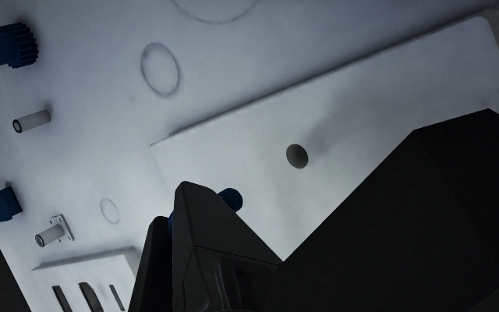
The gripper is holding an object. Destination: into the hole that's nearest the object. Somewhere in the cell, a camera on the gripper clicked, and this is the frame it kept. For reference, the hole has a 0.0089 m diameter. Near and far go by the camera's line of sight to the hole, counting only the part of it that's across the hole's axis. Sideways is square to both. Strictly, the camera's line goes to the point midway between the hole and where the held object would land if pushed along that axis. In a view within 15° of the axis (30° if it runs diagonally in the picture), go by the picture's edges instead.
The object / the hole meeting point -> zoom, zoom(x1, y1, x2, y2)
zoom(210, 110, 350, 250)
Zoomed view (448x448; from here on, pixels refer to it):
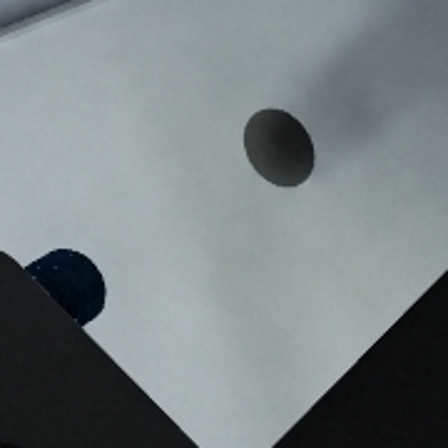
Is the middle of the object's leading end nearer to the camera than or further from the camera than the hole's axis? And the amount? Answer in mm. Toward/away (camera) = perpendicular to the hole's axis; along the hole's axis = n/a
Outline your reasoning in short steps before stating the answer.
Leading end at (70, 286), hole at (278, 148)
Gap along the axis ≈ 27.7 mm
Pushed straight in, it lands at (223, 185)
Its miss has a component of 66.2 px further from the camera
Scale that way ≈ 6.76 px/mm
Offset = 66.2 / 6.76 = 9.8 mm
Answer: 9.8 mm further
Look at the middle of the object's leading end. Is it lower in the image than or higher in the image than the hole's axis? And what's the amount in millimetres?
0.2 mm lower
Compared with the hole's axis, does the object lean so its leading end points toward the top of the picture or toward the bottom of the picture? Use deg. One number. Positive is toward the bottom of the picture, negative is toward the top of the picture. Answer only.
0
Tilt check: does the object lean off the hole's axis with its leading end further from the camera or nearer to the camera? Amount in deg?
14° further
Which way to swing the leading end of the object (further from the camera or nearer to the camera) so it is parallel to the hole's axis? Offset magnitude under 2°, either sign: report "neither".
nearer
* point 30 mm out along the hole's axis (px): (110, 257)
